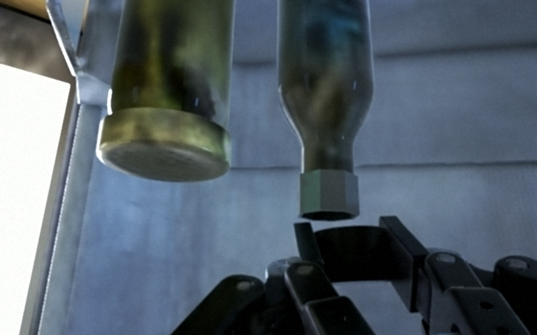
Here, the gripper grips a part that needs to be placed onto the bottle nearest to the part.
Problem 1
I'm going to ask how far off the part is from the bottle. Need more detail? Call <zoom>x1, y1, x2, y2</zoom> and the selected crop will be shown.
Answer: <zoom>230, 135, 430, 335</zoom>
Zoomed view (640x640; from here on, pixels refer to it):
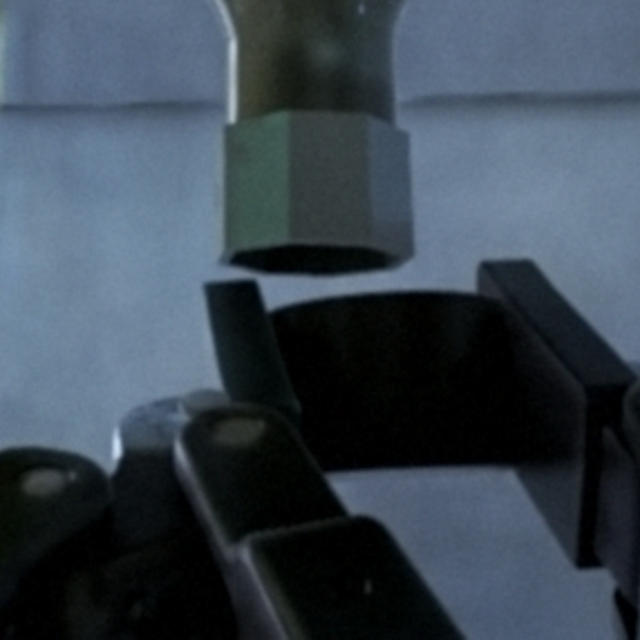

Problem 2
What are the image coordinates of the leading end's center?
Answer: [378, 311]

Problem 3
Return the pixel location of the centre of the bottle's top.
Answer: [312, 261]

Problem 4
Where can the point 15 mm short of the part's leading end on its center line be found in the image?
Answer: [391, 433]

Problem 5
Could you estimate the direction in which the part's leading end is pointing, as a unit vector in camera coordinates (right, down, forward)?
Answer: [-0.04, -0.95, 0.32]

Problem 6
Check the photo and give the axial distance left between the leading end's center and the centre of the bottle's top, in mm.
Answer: 6

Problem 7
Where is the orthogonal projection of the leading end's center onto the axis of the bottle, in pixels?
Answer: [314, 311]

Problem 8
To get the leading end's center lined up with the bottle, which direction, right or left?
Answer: Left

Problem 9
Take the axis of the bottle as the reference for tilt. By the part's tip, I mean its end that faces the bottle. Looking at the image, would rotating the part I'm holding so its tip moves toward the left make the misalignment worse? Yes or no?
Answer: Yes

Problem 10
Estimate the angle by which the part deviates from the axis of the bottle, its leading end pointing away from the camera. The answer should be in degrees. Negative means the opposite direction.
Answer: 0
